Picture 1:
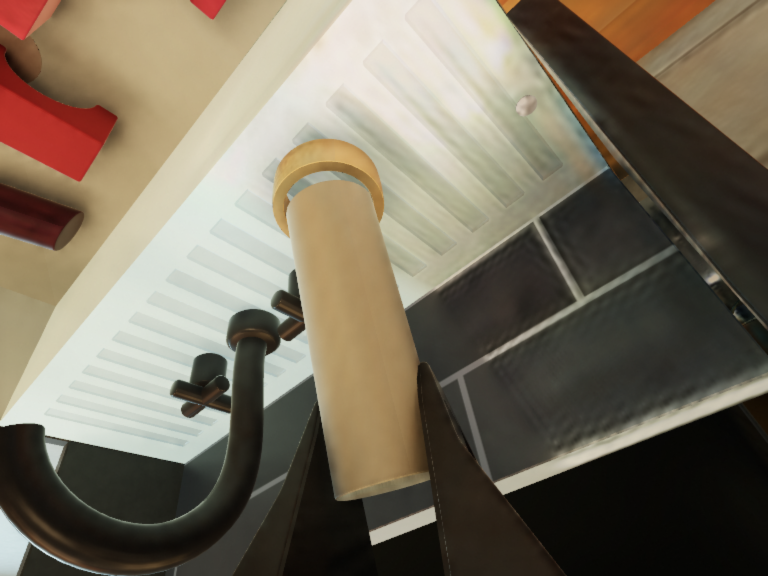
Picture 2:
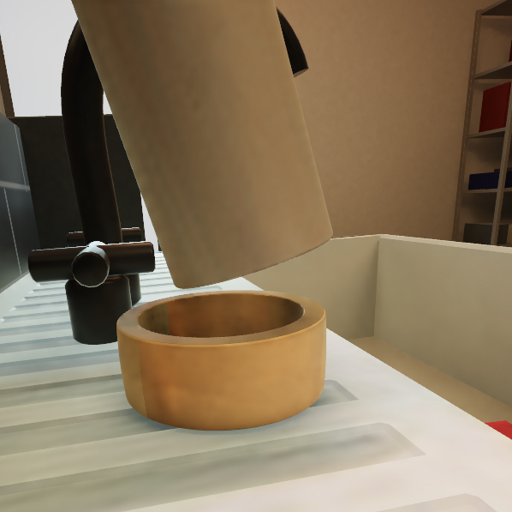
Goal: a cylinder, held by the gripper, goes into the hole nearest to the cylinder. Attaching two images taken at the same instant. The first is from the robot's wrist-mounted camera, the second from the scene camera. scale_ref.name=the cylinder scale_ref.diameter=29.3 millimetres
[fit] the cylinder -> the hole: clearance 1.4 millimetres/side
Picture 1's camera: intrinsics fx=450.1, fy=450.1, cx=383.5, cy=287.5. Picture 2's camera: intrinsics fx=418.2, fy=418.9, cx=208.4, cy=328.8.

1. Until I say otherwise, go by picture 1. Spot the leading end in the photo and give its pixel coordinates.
(330, 209)

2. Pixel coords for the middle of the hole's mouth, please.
(329, 210)

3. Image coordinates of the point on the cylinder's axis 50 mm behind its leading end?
(361, 344)

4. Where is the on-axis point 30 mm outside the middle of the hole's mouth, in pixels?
(333, 267)

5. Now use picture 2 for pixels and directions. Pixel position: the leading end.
(251, 261)

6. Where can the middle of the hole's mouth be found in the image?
(219, 311)

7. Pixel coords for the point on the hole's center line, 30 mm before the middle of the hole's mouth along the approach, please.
(210, 147)

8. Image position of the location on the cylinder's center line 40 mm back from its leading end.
(176, 17)

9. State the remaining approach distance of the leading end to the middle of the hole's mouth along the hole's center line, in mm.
10 mm

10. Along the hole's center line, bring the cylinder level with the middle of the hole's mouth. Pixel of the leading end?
(253, 315)

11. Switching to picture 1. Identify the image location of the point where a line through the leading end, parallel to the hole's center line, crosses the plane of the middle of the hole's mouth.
(328, 192)

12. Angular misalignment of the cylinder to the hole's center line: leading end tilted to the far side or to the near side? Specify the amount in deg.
Near side, 14°

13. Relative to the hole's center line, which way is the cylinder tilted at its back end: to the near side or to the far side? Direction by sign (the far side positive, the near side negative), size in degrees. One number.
14

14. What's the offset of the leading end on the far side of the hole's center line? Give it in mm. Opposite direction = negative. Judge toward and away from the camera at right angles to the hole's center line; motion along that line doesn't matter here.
-8

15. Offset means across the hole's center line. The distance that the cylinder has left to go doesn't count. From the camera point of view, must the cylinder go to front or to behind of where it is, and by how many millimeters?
To behind, 8 mm

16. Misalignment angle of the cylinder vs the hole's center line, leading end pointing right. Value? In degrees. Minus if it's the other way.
-7

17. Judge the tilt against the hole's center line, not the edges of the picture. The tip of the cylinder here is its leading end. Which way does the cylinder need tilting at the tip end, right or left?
Right
